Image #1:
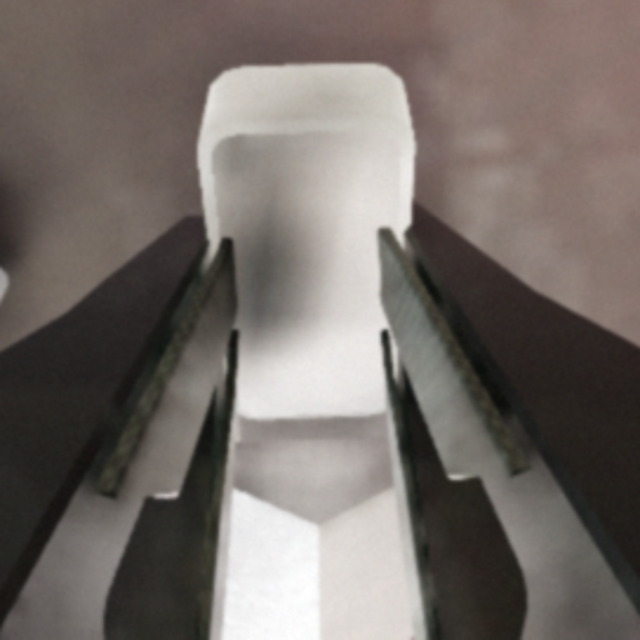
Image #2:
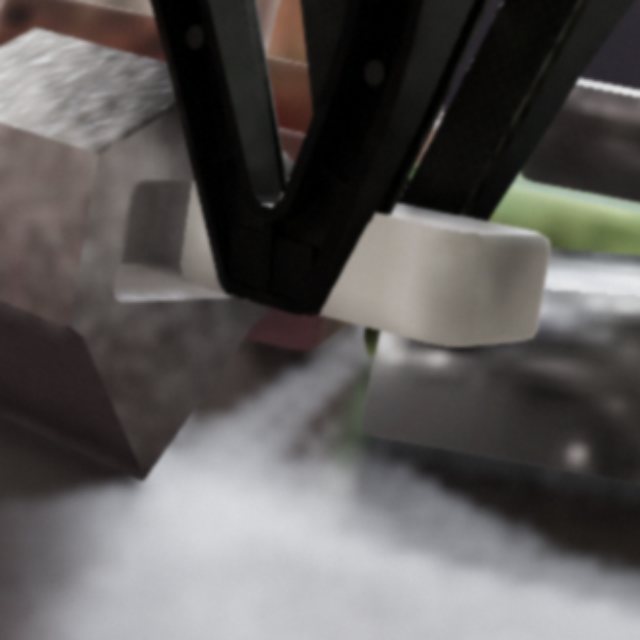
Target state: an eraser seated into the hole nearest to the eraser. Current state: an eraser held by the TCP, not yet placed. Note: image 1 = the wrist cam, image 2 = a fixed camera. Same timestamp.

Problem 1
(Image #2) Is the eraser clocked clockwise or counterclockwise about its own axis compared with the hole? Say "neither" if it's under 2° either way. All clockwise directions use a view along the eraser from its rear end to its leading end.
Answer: neither

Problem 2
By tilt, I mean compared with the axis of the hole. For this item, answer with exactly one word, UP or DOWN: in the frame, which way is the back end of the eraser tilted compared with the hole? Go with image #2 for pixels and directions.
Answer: UP

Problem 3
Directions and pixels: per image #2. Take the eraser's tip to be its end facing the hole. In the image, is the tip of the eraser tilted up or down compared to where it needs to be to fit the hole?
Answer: down

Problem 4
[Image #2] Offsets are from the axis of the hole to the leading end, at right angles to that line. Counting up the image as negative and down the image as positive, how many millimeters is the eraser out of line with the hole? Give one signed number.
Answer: -3.5 mm

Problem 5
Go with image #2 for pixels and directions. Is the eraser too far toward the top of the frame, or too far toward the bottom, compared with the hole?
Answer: Too far toward the top

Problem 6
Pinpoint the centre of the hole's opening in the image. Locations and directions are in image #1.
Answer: (315, 396)

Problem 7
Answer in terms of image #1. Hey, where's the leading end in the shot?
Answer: (314, 383)

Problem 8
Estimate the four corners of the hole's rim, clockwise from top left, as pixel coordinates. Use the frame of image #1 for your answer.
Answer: (231, 359), (397, 356), (408, 437), (222, 442)

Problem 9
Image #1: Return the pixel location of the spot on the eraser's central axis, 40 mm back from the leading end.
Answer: (304, 109)

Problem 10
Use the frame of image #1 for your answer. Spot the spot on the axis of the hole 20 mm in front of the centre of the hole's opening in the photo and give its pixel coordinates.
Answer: (315, 278)

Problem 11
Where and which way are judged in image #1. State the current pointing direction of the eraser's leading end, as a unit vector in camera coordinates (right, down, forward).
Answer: [-0.01, 0.81, 0.59]

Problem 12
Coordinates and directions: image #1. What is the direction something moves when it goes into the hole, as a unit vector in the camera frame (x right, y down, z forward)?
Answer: [-0.03, 0.85, 0.53]

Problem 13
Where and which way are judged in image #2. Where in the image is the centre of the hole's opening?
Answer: (189, 241)

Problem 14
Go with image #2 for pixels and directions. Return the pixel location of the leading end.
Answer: (228, 225)

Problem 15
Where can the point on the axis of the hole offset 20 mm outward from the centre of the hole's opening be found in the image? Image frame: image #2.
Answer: (306, 281)

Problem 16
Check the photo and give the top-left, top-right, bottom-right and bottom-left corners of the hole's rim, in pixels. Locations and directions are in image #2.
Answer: (133, 178), (262, 184), (240, 297), (110, 302)

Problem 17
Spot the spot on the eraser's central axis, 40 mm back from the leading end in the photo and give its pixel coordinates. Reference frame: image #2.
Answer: (493, 287)

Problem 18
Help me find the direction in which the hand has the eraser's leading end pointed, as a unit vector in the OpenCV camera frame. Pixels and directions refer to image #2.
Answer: [-0.83, -0.18, 0.53]

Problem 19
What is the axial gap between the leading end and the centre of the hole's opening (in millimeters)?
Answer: 5.8 mm

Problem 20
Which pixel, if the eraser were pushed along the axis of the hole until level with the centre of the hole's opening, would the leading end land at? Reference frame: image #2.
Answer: (195, 214)

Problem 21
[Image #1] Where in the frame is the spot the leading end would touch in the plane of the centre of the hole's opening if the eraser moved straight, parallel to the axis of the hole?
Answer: (314, 415)
